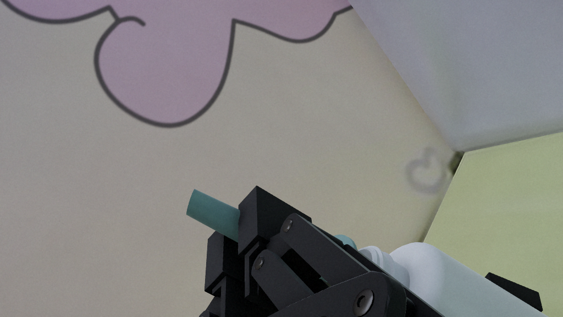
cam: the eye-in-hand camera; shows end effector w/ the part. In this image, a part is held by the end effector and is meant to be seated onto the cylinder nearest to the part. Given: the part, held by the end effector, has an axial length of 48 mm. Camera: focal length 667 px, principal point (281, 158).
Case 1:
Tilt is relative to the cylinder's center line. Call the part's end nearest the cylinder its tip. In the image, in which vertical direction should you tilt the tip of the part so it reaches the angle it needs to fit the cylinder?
Down

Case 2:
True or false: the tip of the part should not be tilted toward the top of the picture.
True

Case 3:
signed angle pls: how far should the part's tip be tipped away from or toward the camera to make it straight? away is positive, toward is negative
-13°
